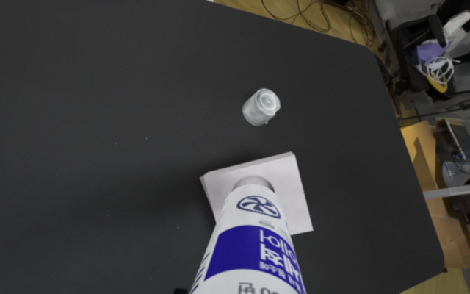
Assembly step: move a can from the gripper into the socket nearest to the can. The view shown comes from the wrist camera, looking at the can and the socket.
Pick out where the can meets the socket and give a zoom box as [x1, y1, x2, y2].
[160, 94, 360, 294]
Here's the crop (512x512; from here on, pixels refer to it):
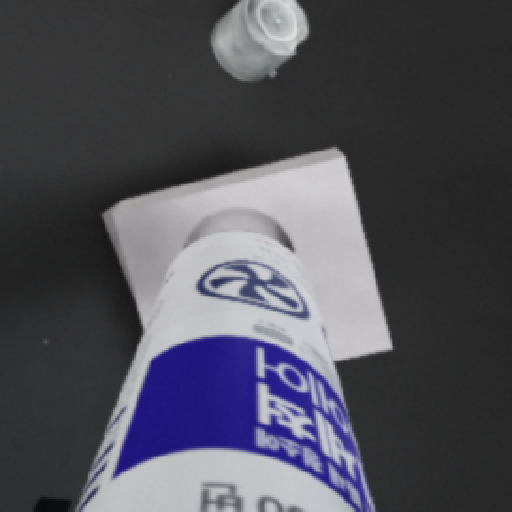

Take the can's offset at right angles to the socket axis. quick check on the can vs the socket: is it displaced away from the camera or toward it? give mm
toward the camera, 14 mm

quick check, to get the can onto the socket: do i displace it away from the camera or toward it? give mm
away from the camera, 14 mm

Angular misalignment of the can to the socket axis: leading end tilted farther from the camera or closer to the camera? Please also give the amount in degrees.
closer, 1°
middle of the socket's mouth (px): (238, 262)
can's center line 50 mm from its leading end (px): (234, 360)
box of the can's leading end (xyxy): [165, 229, 311, 369]
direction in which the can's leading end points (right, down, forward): [0.09, -0.13, 0.99]
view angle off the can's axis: 22°

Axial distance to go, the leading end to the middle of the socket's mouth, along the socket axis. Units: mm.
Unclear at this size: about 61 to 97 mm. A closer look would help.
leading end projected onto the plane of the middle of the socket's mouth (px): (239, 237)
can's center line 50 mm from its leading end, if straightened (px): (235, 358)
